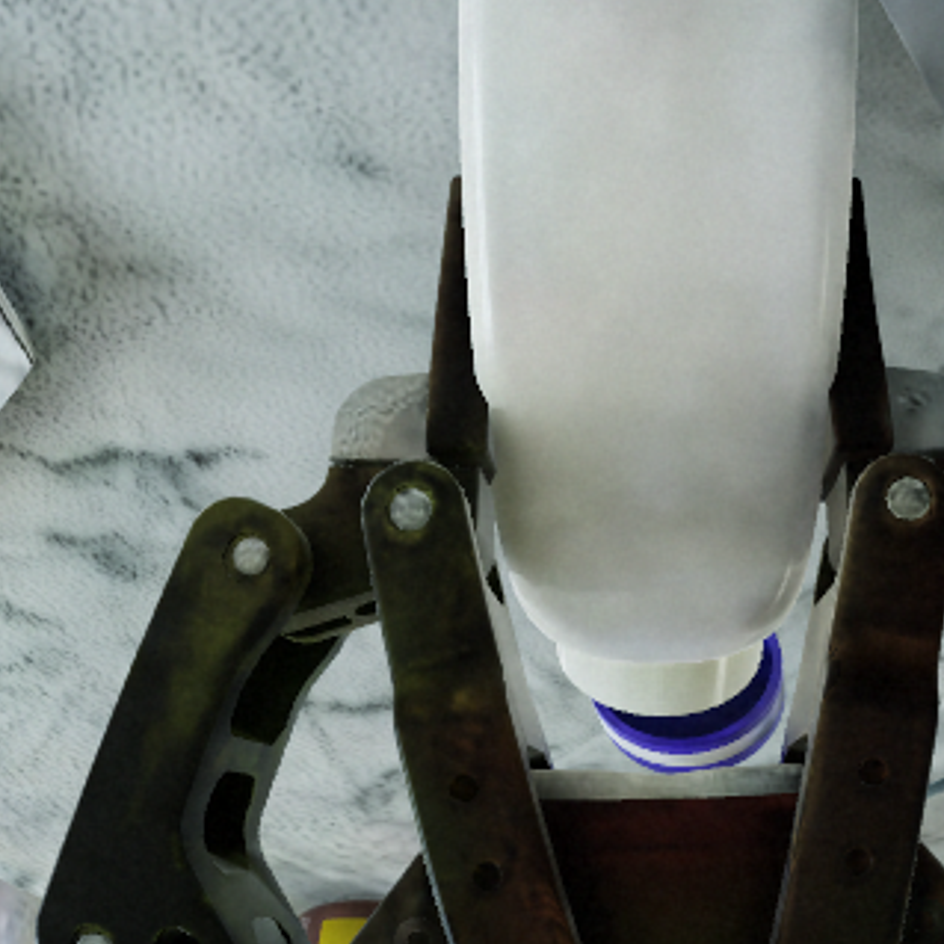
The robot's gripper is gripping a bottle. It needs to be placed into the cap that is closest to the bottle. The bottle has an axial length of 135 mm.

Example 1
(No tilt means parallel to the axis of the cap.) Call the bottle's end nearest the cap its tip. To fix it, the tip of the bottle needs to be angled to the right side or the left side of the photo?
It needs to be angled to the right side.
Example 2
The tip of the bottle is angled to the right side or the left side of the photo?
It is angled to the left side.
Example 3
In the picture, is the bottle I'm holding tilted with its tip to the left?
Yes
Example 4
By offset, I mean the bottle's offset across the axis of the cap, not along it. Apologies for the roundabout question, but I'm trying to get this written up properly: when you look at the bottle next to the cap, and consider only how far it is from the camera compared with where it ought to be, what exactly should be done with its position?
Move it farther from the camera
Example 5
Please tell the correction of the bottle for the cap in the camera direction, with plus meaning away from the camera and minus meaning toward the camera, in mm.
+15.9 mm
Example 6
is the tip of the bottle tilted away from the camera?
no
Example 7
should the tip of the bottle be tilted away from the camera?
yes
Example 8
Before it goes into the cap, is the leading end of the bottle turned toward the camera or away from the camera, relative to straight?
toward
